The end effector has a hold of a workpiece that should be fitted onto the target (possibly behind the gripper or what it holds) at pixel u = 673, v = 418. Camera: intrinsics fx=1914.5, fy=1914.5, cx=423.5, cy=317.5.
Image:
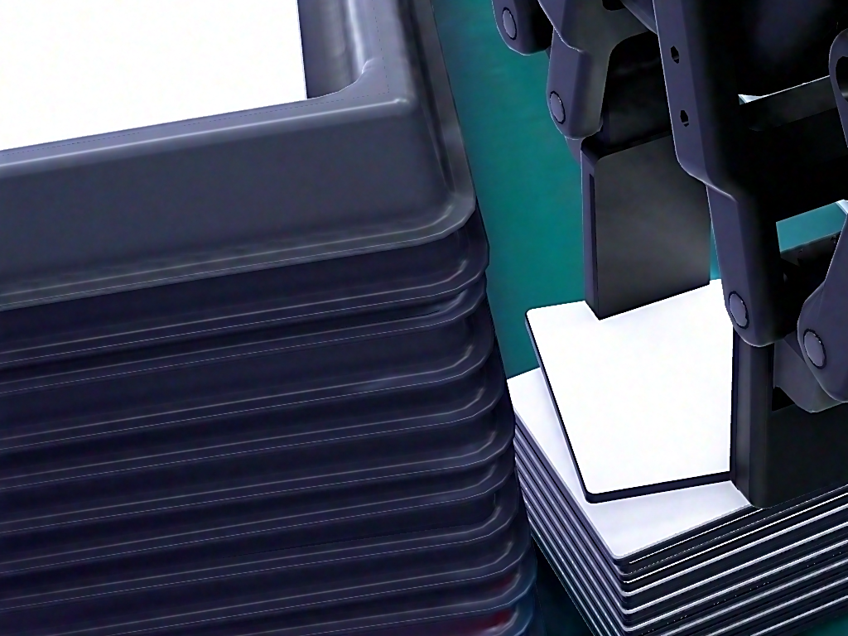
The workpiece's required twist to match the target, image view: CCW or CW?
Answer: CCW

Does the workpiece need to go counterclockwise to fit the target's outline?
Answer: Yes

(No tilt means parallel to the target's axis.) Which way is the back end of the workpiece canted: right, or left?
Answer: It's canted right.

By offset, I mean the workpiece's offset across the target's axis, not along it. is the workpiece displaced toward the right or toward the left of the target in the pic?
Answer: toward the right

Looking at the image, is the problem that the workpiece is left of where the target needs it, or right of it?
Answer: It's right of it.

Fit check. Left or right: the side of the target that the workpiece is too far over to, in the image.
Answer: Right

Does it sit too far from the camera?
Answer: Yes.

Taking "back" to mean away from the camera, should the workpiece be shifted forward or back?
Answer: forward

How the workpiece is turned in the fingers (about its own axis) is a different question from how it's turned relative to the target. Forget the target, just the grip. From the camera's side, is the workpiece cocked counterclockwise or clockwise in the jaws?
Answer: clockwise
